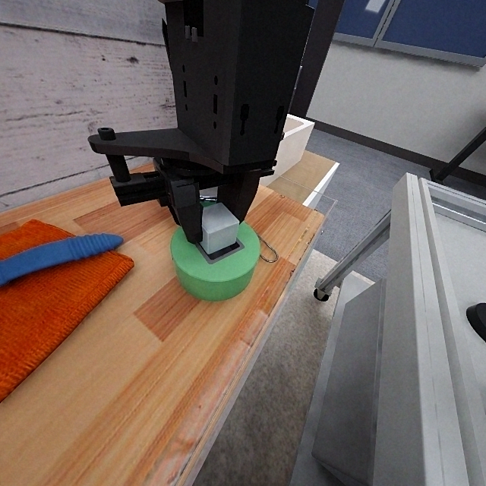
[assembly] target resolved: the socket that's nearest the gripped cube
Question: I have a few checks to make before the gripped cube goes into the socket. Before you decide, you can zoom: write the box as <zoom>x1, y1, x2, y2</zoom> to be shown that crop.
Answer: <zoom>180, 200, 280, 300</zoom>
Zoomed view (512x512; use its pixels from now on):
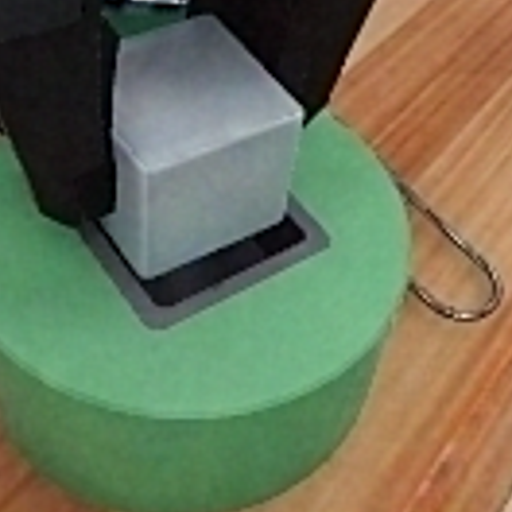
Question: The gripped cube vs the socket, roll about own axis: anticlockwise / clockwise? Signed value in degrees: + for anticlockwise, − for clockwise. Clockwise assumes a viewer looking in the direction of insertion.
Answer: -1
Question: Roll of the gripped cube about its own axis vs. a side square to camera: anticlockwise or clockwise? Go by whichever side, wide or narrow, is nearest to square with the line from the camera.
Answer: Anticlockwise
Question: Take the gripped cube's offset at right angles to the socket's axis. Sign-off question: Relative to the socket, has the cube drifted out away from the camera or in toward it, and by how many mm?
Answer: Out away from the camera, 2.3 mm
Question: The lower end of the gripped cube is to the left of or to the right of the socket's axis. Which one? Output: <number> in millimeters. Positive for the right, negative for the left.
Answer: -2.5
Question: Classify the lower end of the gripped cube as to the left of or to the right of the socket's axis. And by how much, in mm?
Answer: Left, 2.5 mm
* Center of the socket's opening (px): (191, 214)
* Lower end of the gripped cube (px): (174, 198)
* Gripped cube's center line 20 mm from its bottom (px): (181, 99)
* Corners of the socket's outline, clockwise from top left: (70, 190), (217, 133), (310, 238), (159, 312)
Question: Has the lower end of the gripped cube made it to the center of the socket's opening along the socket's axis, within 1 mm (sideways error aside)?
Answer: Yes
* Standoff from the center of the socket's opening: 1.0 mm
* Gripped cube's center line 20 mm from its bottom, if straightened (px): (178, 99)
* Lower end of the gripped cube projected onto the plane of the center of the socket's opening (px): (174, 202)
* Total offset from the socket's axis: 3.4 mm
